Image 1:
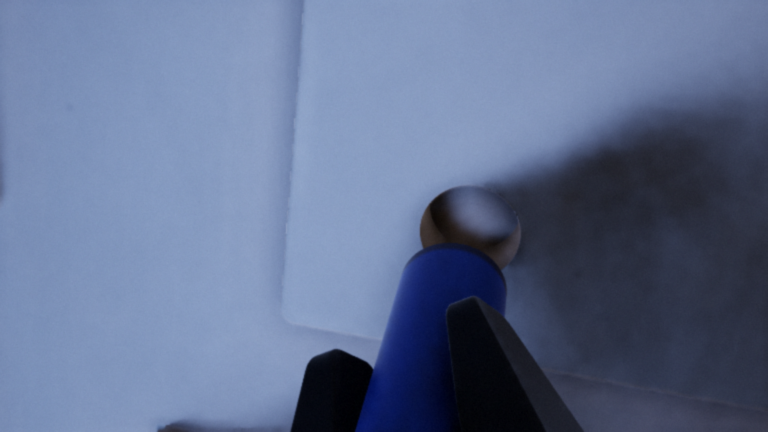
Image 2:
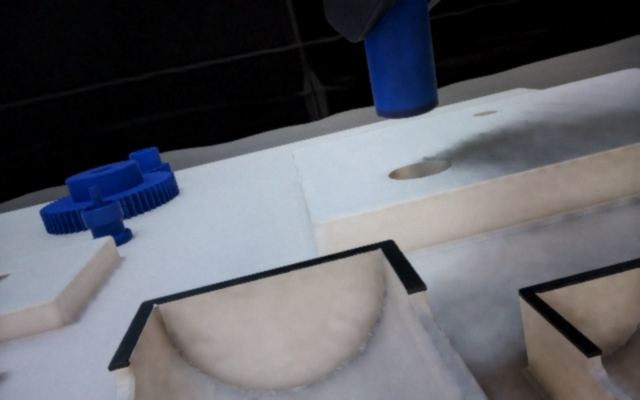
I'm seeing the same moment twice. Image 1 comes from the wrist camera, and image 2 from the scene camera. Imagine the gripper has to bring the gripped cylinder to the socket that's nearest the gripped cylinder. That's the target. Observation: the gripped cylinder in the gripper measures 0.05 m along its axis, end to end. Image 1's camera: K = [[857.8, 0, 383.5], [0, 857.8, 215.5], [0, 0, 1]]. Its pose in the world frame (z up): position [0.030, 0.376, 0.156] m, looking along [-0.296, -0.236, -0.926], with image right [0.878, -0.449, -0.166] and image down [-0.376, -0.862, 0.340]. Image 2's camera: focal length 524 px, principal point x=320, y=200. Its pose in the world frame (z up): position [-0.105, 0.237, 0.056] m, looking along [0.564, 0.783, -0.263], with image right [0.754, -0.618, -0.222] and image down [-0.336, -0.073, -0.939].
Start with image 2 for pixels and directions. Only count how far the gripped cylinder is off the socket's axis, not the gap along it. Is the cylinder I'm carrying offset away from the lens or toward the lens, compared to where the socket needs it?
It's offset toward the lens.
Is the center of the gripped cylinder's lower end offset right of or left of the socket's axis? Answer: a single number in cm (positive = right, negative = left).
-0.03
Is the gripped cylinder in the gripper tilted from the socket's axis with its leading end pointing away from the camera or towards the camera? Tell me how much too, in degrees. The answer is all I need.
away, 8 deg
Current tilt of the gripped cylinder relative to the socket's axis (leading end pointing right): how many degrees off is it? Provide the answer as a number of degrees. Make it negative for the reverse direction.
-2
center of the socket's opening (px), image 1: x=469, y=233
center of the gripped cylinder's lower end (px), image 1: x=453, y=287
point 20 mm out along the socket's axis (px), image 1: x=459, y=282
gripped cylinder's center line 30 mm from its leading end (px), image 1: x=426, y=420
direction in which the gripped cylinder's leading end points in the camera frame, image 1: [0.18, -0.47, 0.87]
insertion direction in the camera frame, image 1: [0.17, -0.34, 0.93]
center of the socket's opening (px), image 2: x=419, y=169
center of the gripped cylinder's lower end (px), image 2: x=407, y=109
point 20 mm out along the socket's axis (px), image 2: x=406, y=96
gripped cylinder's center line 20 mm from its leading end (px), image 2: x=395, y=30
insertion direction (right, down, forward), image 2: [0.22, 0.94, 0.26]
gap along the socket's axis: 1.70 cm
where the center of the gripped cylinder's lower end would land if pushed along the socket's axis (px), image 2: x=418, y=172
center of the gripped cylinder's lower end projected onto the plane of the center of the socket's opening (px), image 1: x=462, y=245
